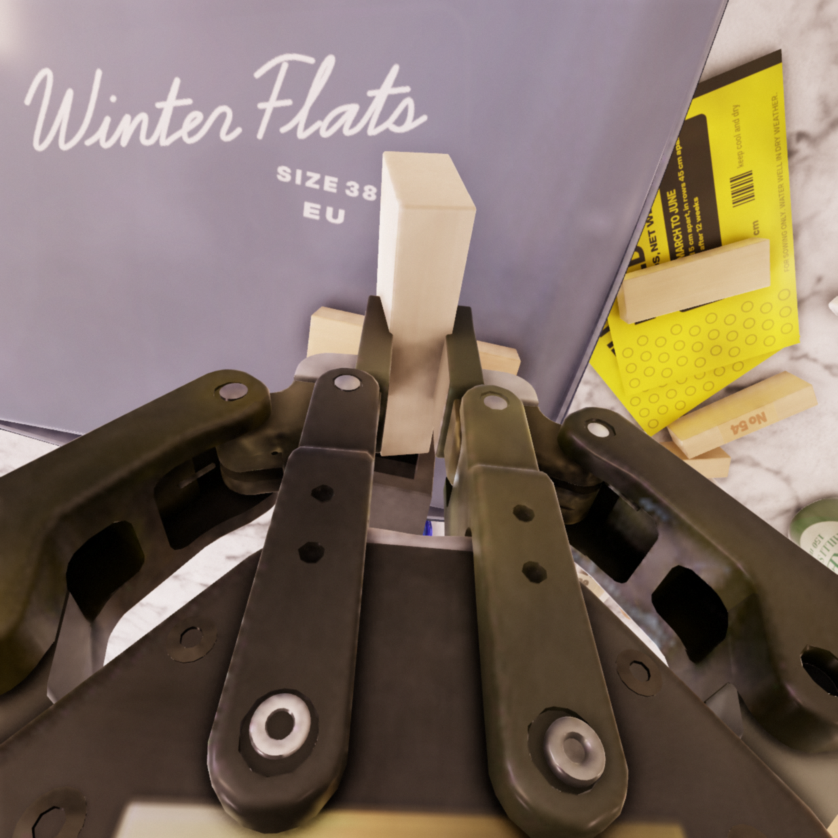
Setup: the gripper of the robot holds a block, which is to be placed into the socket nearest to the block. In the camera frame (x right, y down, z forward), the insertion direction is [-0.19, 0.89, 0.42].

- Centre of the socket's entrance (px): (394, 452)
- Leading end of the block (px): (399, 423)
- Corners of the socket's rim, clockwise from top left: (376, 429), (421, 438), (415, 479), (363, 469)
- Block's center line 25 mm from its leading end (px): (405, 364)
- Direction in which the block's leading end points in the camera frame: [-0.10, 0.66, 0.75]
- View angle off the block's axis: 41°
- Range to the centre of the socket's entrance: 15.1 cm
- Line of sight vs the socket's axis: 61°
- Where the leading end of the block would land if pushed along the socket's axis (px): (395, 443)

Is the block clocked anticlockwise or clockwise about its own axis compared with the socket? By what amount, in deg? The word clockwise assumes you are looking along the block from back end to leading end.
17° anticlockwise

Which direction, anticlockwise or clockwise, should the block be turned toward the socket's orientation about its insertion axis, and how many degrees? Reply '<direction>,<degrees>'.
clockwise,17

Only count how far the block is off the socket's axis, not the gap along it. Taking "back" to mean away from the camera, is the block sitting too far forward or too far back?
too far back

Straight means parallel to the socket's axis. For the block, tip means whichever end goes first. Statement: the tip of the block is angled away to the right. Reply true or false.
true

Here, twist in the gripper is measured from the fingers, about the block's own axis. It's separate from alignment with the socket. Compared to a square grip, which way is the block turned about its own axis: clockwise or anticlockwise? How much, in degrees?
11° anticlockwise

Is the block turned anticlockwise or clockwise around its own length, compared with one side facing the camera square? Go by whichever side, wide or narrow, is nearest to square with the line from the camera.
Anticlockwise

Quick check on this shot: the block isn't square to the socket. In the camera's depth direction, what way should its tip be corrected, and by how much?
Toward the camera, 23°
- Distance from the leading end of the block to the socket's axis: 6.2 mm
